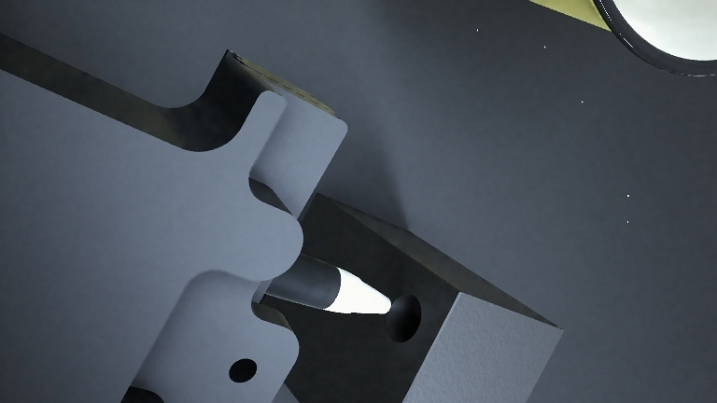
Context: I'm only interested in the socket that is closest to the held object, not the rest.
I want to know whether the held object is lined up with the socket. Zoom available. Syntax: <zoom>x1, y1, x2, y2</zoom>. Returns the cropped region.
<zoom>260, 193, 470, 403</zoom>
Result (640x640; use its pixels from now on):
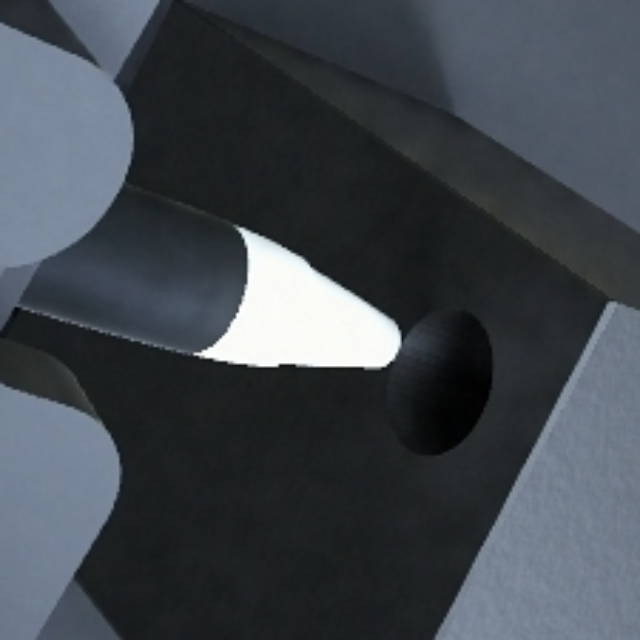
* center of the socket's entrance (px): (439, 381)
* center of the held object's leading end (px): (386, 344)
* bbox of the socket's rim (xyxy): [387, 307, 493, 456]
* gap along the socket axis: 2.9 mm
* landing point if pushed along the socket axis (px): (411, 352)
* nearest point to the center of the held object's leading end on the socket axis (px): (413, 372)

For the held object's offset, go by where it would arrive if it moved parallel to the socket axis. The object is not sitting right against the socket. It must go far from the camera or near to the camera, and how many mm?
Near to the camera, by 4.1 mm.

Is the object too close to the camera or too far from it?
Too far

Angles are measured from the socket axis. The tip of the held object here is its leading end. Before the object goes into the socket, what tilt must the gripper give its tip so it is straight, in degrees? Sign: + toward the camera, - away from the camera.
-2°
